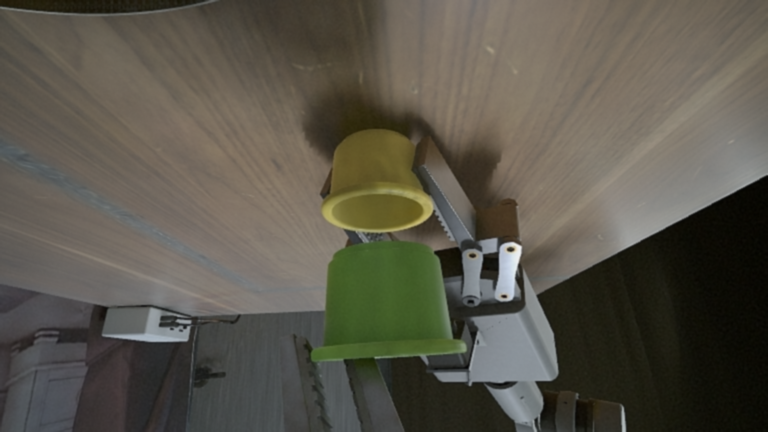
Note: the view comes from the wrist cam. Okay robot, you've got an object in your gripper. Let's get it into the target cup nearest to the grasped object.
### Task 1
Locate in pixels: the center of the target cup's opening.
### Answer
(377, 213)
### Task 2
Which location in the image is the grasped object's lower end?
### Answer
(383, 255)
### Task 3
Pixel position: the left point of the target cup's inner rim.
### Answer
(331, 215)
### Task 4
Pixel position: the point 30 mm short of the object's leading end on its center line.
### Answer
(388, 343)
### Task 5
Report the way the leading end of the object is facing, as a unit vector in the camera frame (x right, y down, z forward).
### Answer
[-0.06, -0.93, 0.36]
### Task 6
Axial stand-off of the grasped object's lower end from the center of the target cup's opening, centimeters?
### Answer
3.3 cm
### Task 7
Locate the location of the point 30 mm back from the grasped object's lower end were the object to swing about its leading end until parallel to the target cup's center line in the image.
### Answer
(387, 343)
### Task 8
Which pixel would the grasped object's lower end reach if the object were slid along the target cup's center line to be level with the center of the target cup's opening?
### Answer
(379, 173)
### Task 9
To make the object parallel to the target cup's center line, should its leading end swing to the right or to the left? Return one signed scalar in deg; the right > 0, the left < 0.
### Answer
1
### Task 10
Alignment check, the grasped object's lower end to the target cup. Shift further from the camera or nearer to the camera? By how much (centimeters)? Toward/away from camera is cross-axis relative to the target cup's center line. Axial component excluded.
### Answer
further, 4.1 cm
